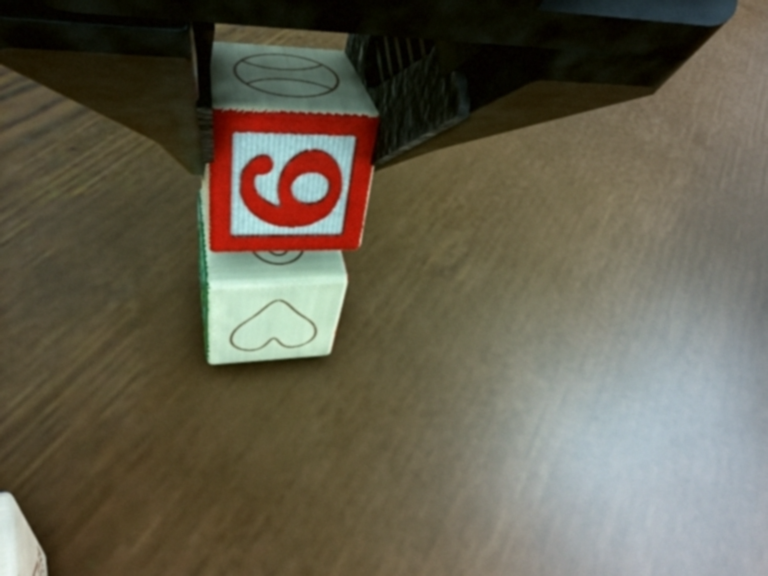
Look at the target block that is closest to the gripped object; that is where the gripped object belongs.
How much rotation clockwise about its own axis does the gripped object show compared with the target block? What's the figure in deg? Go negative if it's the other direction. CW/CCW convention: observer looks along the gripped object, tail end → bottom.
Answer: 1
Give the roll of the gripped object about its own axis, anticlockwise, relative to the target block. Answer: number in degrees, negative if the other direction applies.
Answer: -1
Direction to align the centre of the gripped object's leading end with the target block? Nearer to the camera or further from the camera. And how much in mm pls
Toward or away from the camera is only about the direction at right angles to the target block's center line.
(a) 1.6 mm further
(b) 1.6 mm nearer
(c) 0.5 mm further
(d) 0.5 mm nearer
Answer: a
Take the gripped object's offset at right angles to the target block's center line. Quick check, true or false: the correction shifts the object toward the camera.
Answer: False
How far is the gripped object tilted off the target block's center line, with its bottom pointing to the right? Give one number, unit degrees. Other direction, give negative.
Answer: 1
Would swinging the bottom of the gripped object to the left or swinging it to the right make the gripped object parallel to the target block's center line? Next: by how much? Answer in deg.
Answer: 1° left
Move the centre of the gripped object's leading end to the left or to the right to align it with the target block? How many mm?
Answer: 0.7 mm left
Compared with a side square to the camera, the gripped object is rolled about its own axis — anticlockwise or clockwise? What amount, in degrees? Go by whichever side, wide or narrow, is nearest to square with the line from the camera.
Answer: 9° anticlockwise
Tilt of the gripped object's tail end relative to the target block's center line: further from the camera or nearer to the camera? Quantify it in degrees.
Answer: 10° further
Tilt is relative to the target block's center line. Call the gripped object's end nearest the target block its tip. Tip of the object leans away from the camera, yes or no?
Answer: No
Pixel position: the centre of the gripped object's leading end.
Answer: [277, 211]
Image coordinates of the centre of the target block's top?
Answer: [271, 230]
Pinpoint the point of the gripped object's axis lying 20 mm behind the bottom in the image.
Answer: [283, 125]
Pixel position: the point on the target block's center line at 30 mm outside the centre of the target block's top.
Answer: [282, 118]
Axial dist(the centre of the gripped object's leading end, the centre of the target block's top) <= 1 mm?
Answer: no
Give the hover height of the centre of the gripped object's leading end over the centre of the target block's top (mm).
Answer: 7.4
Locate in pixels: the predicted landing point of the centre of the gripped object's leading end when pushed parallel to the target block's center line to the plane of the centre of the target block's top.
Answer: [274, 235]
